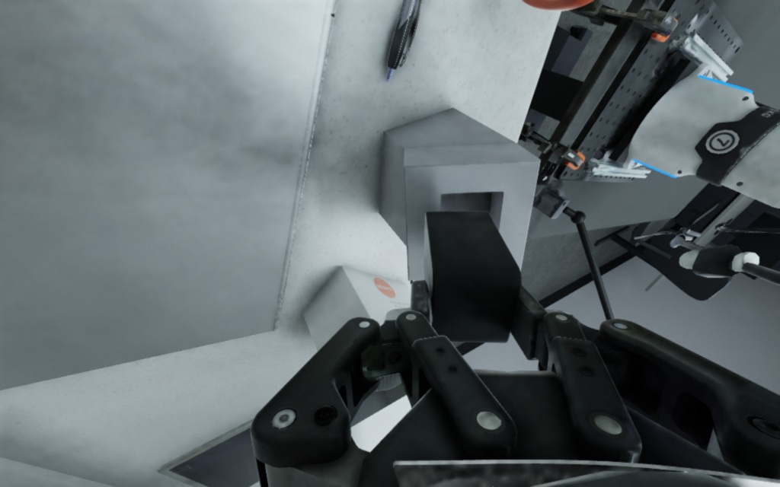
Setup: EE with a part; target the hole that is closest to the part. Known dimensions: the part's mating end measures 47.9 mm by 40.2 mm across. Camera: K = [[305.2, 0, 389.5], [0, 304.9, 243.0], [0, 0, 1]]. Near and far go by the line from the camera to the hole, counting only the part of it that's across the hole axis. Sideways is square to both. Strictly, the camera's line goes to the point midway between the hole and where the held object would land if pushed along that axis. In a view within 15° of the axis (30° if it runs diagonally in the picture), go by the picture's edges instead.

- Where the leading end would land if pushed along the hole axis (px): (449, 226)
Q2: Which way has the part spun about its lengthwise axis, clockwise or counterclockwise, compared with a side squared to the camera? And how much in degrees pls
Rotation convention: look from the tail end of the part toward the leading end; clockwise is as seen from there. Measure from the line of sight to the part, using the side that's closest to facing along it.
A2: Clockwise, 16 deg
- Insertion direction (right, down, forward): [0.05, -0.50, 0.87]
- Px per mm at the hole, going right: 1.4
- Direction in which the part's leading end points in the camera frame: [0.05, -0.50, 0.86]
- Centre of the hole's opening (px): (469, 225)
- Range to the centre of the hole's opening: 23.7 cm
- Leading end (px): (453, 238)
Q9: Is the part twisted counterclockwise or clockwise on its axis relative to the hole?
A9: Clockwise
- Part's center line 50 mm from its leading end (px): (464, 282)
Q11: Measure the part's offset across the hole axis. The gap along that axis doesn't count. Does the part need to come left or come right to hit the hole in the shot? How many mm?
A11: Right, 14.2 mm
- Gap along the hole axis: 19.6 mm
